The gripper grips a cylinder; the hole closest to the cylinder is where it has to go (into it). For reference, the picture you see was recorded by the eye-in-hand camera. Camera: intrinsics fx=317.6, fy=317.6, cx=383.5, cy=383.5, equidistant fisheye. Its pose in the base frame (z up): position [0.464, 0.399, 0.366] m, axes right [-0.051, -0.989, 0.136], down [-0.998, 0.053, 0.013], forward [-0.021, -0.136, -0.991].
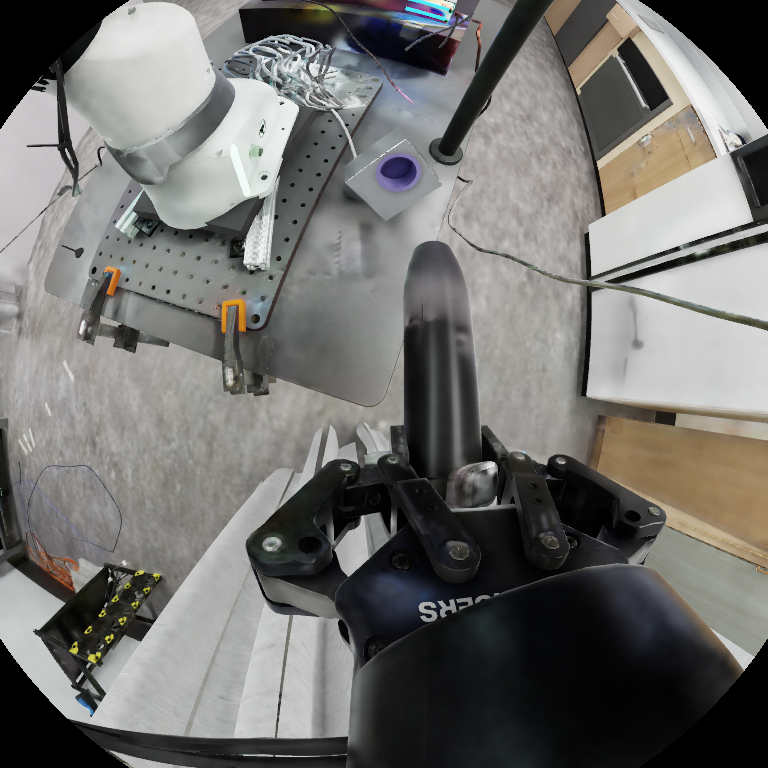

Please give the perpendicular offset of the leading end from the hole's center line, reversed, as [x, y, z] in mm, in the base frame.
[-6.1, -1.6, -11.1]

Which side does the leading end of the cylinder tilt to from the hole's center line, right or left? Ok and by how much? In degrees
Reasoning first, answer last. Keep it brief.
Leading end at [432, 251]
50 mm back along its center line: [437, 318]
If it were straight, that would be at [450, 309]
The difference has a component of 16.0 px left
At about 1.78 px/mm, that's 16.0 / 1.78 = 9.0 mm
Its rear end leans asin(9.0 / 50) = 10° that way, so its leading end points right
Answer: right, 10°

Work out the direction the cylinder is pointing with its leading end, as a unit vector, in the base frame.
[0.95, -0.11, -0.30]

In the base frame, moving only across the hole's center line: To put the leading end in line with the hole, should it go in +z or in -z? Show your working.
Move right ≈ -3.9 mm, along [0.21, -0.90, 0.37]
Move away from the camera ≈ 12.1 mm, along [-0.44, -0.43, -0.79]
z: -3.9 × 0.37 + 12.1 × -0.79 = -11.0 mm
Answer: -z

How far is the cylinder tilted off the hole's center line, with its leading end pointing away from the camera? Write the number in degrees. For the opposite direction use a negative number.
-8

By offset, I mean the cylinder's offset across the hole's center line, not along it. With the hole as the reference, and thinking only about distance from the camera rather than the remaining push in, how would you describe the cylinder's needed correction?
Further from the camera

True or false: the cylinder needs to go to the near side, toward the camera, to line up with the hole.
False
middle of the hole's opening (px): [398, 172]
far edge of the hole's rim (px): [404, 187]
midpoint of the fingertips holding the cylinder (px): [437, 441]
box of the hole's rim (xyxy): [380, 156, 416, 188]
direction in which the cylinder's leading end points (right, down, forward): [0.02, -0.96, 0.29]
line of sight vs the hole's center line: 26°
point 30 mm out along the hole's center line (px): [403, 185]
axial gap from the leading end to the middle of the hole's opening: 152.5 mm
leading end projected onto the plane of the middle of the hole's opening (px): [398, 161]
